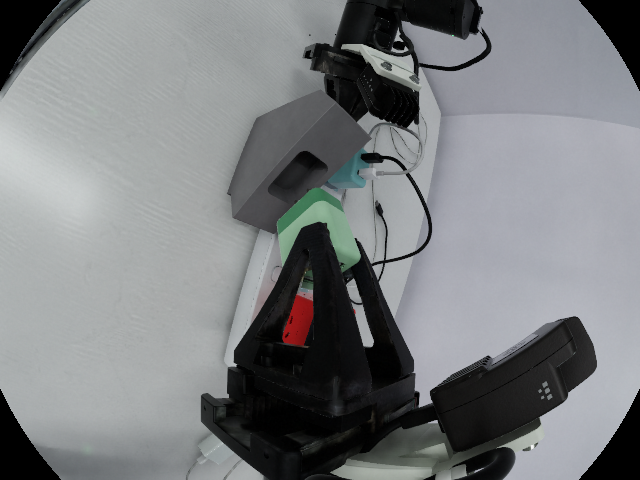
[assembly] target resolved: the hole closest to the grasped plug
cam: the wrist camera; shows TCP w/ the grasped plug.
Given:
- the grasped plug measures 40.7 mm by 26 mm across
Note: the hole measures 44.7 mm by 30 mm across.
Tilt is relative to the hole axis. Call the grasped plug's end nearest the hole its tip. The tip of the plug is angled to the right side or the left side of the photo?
It is angled to the right side.
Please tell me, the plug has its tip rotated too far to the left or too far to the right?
Too far to the right.
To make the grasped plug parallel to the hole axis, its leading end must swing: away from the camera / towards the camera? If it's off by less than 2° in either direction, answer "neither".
neither
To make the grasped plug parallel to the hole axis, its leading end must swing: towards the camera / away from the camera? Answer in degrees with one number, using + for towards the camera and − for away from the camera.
0
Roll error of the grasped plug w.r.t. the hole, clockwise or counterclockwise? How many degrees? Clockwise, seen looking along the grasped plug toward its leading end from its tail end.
1° counterclockwise
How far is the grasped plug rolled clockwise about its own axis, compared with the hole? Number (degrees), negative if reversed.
-1
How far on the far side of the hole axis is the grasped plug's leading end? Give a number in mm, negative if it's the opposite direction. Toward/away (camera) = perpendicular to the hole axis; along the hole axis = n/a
-0.2
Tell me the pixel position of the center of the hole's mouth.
(297, 179)
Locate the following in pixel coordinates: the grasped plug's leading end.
(303, 196)
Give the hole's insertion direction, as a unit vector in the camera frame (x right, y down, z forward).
[-0.30, -0.74, 0.60]
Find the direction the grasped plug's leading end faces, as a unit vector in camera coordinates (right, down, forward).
[-0.21, -0.78, 0.60]
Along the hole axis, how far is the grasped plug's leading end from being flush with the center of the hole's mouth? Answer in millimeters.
20.7 mm
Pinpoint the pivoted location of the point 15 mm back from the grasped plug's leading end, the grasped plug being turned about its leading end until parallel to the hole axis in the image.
(309, 210)
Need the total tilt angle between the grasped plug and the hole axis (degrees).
6
